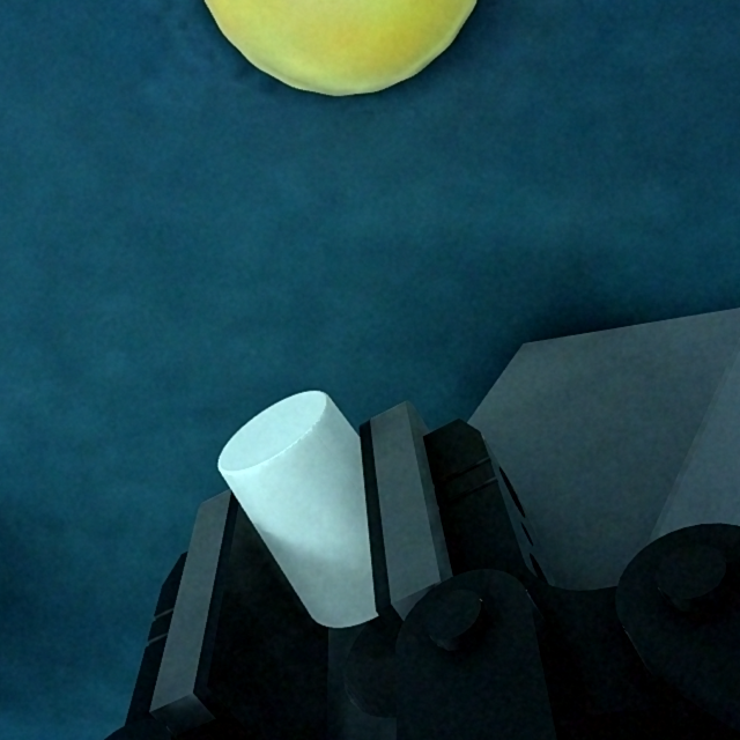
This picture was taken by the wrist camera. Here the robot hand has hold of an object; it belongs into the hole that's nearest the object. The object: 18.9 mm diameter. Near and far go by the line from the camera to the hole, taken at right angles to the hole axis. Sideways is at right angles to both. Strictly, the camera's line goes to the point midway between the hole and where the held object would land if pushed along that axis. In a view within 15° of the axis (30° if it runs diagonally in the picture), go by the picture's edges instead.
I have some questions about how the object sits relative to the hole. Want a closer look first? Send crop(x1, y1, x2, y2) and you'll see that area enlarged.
crop(140, 280, 600, 740)
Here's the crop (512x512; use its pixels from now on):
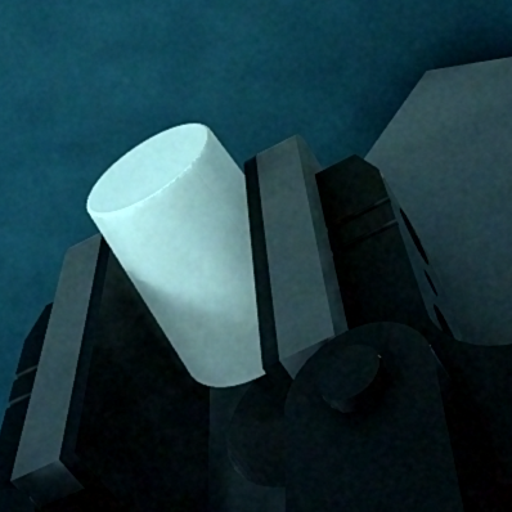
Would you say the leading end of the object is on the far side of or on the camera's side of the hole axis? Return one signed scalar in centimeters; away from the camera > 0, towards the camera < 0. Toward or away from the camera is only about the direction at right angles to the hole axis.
+0.57
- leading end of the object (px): (257, 326)
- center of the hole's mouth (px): (311, 404)
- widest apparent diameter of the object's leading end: 162 px
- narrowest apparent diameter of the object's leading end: 86 px
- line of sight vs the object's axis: 58 deg
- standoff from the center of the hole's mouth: 0.91 cm
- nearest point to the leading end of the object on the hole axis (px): (273, 348)
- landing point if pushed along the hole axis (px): (294, 379)
